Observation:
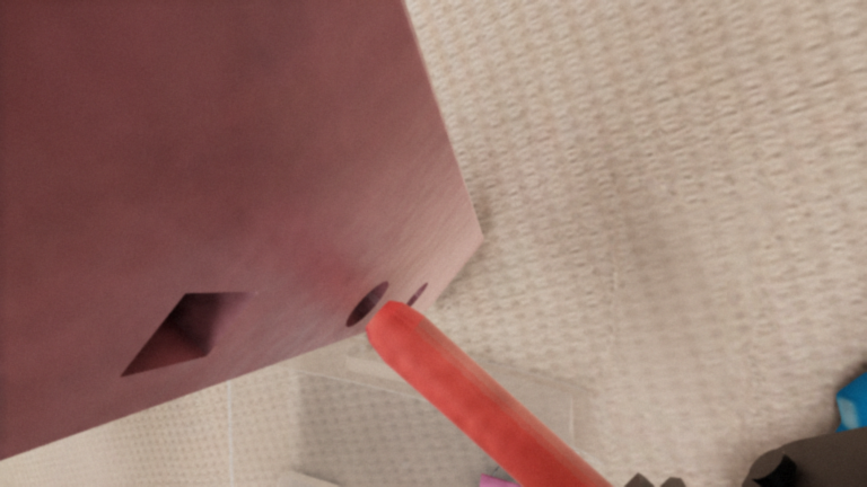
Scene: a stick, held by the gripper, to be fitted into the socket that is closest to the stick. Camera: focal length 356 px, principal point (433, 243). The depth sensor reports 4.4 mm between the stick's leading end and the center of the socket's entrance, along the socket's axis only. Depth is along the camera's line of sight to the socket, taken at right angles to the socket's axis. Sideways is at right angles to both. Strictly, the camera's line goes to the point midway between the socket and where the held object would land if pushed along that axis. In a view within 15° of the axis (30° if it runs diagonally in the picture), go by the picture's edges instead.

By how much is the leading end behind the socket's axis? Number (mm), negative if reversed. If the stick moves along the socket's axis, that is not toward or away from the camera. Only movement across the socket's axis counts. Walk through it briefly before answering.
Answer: Leading end at (377, 313), socket at (368, 304)
Gap along the axis ≈ 4.4 mm
Pushed straight in, it lands at (365, 302)
Its miss has a component of 3.3 px toward the viewer
Scale that way ≈ 0.94 px/mm
Offset = 3.3 / 0.94 = 3.5 mm
Answer: -3.5

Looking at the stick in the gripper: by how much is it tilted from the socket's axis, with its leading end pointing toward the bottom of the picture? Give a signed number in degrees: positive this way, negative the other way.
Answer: -1

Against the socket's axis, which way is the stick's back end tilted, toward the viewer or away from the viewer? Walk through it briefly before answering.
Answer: If it were straight, the stick would be seen about 78° from end-on
It's seen about 85° from end-on
Its back end leans 85 - 78 = 7° away from the viewer, so its leading end points toward the viewer
Answer: Away
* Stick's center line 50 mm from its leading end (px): (531, 456)
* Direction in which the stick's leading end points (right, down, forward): [-0.74, -0.66, 0.10]
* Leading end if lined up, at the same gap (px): (380, 315)
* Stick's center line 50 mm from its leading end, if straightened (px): (540, 462)
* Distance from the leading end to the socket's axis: 3.5 mm
